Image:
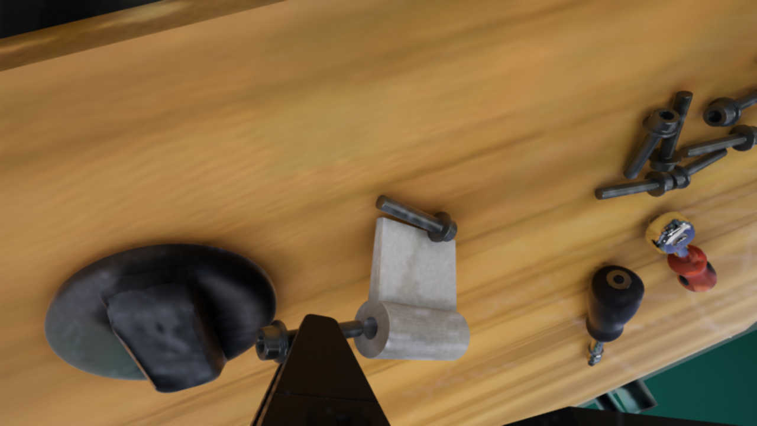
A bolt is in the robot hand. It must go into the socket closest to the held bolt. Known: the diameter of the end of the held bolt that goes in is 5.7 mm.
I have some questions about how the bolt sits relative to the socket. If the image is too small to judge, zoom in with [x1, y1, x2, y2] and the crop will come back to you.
[330, 280, 430, 380]
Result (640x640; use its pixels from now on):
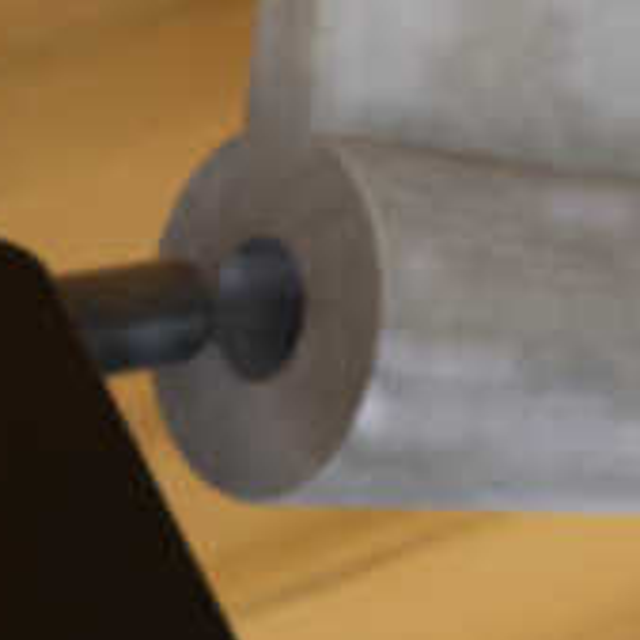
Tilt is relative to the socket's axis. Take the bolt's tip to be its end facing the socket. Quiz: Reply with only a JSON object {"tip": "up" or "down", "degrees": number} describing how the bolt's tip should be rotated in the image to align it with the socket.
{"tip": "down", "degrees": 11}
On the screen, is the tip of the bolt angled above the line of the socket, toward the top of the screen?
Yes
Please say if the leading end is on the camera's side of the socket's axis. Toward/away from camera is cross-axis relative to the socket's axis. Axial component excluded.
no
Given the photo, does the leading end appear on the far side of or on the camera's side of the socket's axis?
far side
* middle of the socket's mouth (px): [258, 308]
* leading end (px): [185, 307]
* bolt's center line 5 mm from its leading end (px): [111, 320]
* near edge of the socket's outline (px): [305, 312]
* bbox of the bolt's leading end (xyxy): [156, 255, 215, 361]
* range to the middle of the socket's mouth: 14.6 cm
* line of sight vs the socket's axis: 50°
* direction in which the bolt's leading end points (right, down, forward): [0.78, 0.04, 0.62]
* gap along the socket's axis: 2 mm
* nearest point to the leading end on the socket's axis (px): [229, 306]
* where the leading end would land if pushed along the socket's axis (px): [214, 310]
